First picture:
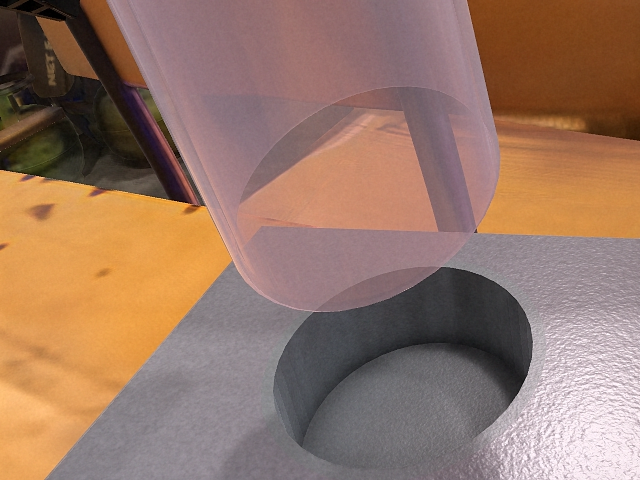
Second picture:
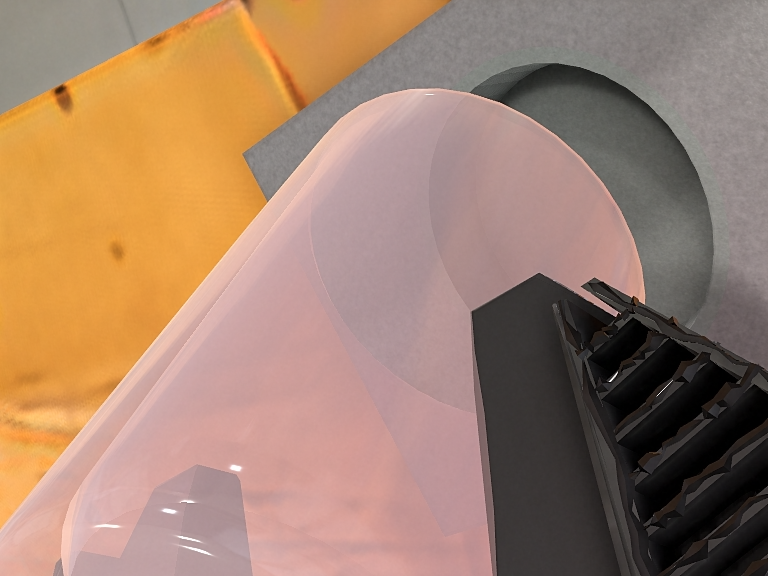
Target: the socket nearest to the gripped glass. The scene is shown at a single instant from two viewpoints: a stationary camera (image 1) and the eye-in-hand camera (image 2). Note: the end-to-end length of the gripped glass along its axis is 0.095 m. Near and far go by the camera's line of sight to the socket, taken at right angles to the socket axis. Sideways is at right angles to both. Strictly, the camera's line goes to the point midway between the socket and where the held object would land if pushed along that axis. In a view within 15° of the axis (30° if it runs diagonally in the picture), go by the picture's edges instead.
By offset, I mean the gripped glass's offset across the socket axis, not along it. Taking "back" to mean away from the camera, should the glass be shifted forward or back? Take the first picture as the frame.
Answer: forward
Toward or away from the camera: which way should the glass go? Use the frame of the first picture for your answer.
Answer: Toward the camera
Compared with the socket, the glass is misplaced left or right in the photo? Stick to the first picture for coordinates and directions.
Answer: Left
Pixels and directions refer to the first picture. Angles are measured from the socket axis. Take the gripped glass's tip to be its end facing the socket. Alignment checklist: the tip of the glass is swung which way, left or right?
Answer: right
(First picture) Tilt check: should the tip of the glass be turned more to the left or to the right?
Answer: left
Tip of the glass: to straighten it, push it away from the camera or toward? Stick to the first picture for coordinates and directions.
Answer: Toward
